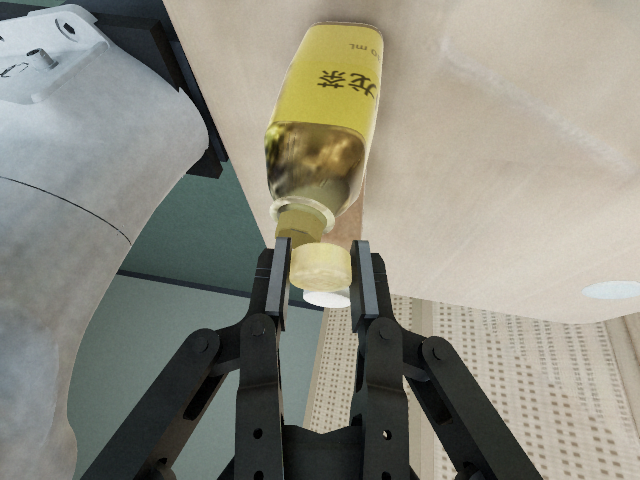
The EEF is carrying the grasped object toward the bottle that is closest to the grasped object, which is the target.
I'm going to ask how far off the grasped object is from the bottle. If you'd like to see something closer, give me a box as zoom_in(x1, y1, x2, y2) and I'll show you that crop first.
zoom_in(230, 210, 380, 360)
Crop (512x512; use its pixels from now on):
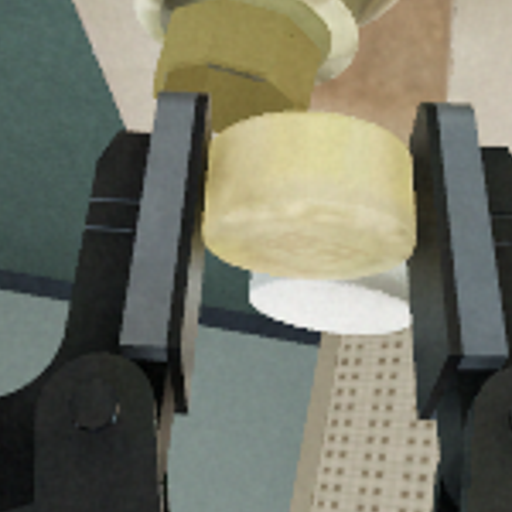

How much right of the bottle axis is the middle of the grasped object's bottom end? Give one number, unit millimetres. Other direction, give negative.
+13

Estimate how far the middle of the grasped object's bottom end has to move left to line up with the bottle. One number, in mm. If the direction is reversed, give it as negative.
+13

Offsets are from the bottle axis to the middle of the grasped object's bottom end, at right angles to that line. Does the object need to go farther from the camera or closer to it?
Farther from the camera, by 2 mm.

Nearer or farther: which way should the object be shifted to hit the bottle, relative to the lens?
Farther

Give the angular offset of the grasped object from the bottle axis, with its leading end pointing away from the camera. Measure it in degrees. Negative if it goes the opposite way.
+2

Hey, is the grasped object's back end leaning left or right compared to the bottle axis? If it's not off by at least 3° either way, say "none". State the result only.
right

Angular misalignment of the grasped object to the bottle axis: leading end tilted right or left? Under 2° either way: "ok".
left
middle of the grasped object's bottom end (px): (308, 156)
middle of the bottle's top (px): (228, 102)
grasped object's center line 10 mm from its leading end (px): (306, 220)
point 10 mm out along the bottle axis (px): (213, 161)
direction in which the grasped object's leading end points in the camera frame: [0.04, -0.87, 0.49]
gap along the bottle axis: 7 mm
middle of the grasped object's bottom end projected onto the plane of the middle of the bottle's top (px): (317, 116)
